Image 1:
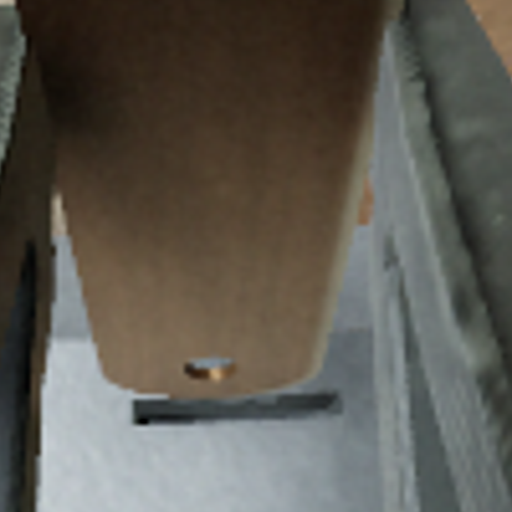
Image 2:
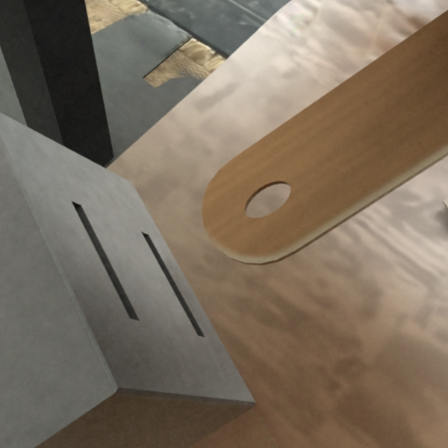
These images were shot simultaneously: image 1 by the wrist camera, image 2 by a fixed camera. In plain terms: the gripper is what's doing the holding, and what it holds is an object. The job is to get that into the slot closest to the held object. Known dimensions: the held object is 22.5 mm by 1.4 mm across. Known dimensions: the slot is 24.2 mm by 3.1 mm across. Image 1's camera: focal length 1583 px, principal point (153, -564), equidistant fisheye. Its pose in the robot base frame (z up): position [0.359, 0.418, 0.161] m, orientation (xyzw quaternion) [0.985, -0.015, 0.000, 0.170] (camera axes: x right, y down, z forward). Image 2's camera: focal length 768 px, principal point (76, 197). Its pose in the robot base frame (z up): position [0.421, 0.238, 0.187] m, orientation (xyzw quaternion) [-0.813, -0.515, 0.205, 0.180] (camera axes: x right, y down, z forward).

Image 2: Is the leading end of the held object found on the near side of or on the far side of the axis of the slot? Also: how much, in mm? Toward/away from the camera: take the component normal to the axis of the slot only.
Far side, 2 mm
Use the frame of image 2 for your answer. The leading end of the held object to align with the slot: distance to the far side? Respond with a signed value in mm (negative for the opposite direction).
-2
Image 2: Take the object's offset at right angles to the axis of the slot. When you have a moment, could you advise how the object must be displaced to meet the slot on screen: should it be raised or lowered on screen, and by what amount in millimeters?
Lowered, 2 mm
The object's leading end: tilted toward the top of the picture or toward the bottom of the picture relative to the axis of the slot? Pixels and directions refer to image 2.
Up
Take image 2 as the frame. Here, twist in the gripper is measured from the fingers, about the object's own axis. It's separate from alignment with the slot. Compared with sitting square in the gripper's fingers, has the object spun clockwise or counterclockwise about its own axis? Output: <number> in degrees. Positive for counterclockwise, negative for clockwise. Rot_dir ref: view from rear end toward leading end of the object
0.9
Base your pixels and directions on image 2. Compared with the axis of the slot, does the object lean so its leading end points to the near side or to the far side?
Near side
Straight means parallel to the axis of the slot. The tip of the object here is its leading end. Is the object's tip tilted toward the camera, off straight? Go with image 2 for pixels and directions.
Yes.
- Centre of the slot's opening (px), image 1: (236, 409)
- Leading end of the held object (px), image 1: (211, 392)
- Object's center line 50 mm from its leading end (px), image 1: (211, 248)
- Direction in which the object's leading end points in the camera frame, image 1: [0.03, 0.75, 0.66]
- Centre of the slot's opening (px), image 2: (172, 282)
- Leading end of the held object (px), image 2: (210, 239)
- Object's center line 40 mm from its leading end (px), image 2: (396, 115)
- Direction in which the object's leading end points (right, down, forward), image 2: [-0.79, 0.57, 0.23]
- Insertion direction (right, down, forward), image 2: [-0.73, 0.59, 0.33]
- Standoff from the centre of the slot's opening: 11 mm
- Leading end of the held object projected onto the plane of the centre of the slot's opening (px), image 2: (166, 271)
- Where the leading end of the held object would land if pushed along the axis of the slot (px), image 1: (210, 404)
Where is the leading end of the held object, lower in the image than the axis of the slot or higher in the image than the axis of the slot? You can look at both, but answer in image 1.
Higher
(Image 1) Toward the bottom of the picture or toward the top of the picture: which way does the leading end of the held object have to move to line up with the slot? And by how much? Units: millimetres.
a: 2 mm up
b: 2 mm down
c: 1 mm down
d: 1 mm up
c
